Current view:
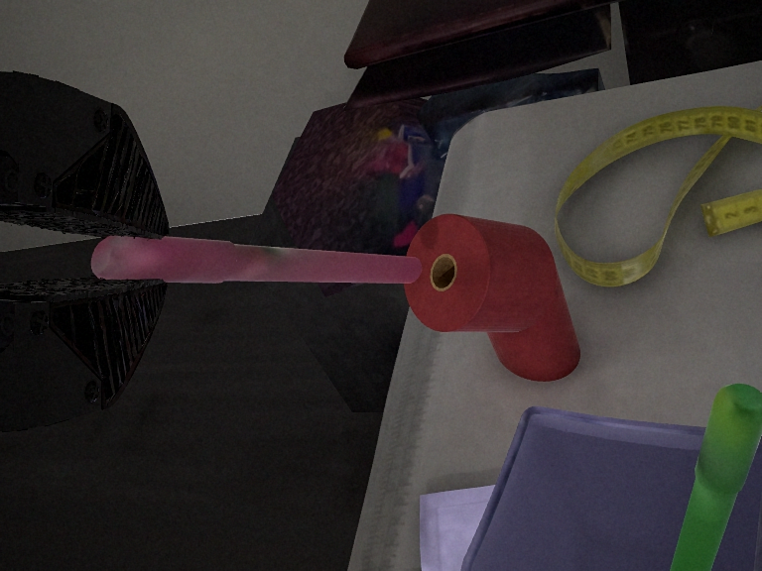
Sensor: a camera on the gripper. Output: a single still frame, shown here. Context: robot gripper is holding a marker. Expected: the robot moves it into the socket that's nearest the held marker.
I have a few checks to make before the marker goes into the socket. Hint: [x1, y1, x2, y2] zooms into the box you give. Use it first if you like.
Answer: [320, 200, 490, 370]
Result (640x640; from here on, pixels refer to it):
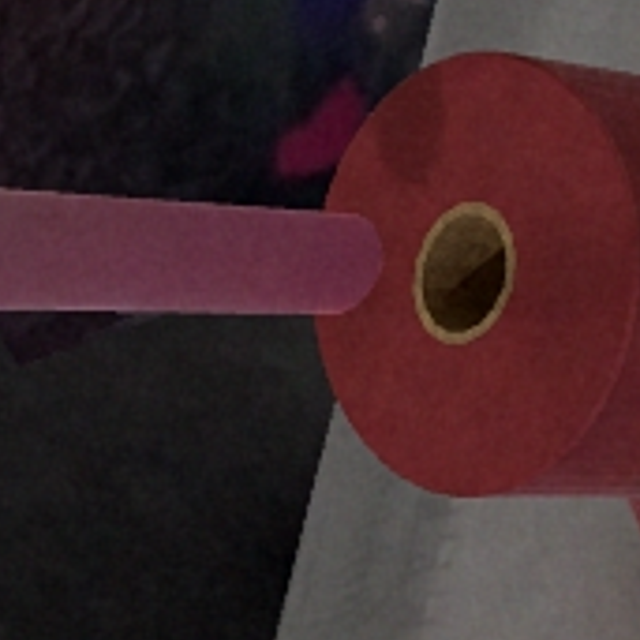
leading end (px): (358,263)
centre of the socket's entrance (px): (463,273)
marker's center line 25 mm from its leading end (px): (221,255)
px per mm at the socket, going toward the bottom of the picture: 8.8
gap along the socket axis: 14.8 mm
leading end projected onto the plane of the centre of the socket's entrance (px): (451,271)
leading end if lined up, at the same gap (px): (370,265)

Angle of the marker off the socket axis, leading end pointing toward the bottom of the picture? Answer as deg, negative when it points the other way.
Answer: -1

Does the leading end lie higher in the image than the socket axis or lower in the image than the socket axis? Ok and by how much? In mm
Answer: 0.1 mm higher

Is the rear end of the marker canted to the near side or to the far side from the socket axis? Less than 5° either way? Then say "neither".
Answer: near side

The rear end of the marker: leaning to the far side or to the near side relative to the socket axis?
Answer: near side
